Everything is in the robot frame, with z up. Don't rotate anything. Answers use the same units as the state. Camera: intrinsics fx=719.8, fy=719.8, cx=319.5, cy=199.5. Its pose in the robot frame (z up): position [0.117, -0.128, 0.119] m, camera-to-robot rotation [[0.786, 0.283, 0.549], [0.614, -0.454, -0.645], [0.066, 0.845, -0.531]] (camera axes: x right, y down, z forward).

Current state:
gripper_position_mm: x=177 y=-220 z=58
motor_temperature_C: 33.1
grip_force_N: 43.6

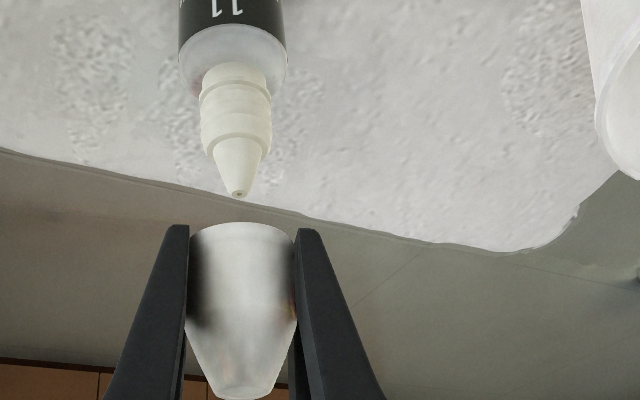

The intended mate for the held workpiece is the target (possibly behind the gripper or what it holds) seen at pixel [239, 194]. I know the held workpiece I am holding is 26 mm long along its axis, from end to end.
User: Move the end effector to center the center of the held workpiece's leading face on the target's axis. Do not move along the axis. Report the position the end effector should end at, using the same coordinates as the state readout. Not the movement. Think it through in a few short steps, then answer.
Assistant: Now at x=177 y=-220 z=58
Move by x=-1 y=2 z=0
x: 177 - 1 = 176
y: -220 + 2 = -218
z: 58 + 0 = 58
=> x=176 y=-218 z=58
